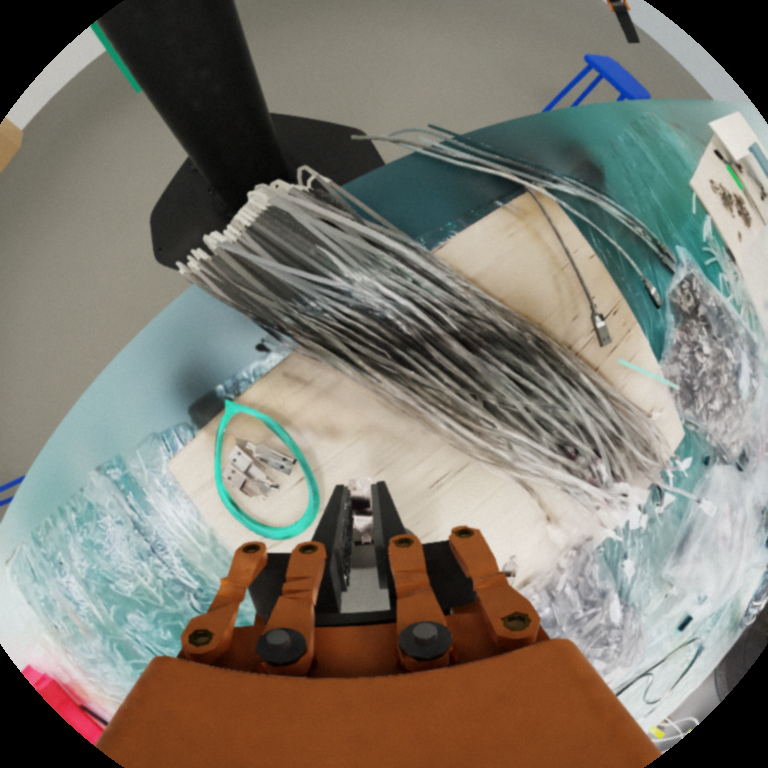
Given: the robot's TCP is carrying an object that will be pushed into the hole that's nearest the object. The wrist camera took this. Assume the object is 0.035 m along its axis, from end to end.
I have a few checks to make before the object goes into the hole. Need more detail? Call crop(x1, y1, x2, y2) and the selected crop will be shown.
crop(300, 440, 430, 570)
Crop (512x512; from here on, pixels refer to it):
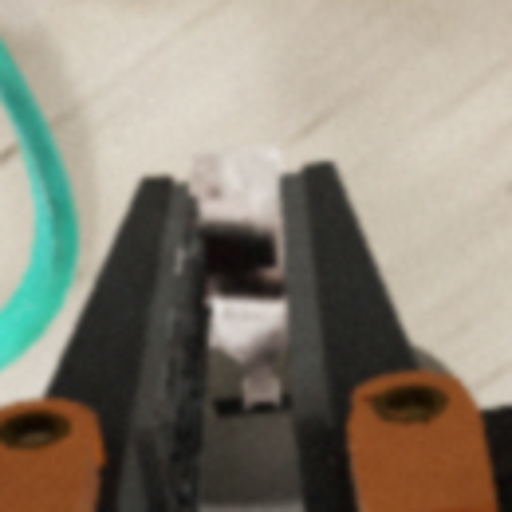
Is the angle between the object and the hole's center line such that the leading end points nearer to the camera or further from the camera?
nearer
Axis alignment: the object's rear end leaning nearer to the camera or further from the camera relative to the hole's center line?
further
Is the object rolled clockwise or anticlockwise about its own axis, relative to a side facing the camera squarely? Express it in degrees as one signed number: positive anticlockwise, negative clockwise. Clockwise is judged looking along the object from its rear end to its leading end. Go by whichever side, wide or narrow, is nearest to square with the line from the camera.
-2.8
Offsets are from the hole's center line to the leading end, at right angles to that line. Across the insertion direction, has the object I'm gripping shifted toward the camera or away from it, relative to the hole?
It has shifted toward the camera.
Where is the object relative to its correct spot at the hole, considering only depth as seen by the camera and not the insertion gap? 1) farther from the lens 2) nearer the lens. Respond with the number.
2
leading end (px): (263, 404)
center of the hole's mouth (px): (259, 404)
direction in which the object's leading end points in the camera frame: [0.11, 0.96, -0.26]
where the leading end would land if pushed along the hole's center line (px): (264, 416)
